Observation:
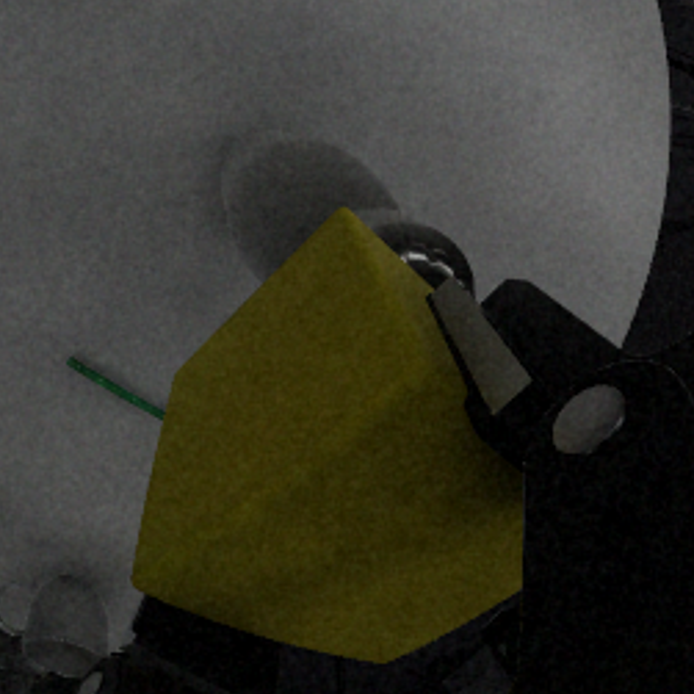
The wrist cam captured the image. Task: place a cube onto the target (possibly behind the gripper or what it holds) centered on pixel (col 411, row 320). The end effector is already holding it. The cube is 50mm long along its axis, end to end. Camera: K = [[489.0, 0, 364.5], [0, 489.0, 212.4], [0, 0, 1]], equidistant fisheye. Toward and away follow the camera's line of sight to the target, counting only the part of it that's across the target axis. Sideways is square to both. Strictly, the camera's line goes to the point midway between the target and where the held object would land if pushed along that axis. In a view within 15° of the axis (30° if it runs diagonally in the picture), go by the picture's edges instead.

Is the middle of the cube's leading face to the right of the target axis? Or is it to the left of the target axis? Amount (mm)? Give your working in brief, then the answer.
Leading end at (341, 366), target at (411, 320)
Gap along the axis ≈ 10.1 mm
Pushed straight on, it lands at (328, 344)
Its miss has a component of 80.0 px to the left
Scale that way ≈ 4.39 px/mm
Offset = 80.0 / 4.39 = 18.2 mm
=> Left, 18.2 mm

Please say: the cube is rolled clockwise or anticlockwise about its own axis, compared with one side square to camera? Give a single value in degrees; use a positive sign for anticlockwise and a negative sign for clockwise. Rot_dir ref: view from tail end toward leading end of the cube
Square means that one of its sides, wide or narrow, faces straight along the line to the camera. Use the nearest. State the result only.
34

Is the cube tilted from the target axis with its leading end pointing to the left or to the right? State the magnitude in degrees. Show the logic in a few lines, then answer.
Leading end at (341, 366)
50 mm back along its center line: (398, 576)
If it were straight, that would be at (454, 545)
The difference has a component of 62.6 px to the left
At about 7.75 px/mm, that's 62.6 / 7.75 = 8.1 mm
Its tail end leans asin(8.1 / 50) = 9° that way, so its leading end points to the right
=> Right, 9 deg

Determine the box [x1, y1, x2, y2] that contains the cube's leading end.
[172, 201, 497, 479]

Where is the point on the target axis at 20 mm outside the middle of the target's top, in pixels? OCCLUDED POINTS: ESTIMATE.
(452, 359)

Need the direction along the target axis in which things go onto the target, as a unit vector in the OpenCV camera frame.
[-0.32, -0.20, 0.93]

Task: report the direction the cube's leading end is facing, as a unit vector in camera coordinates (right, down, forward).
[-0.18, -0.29, 0.94]
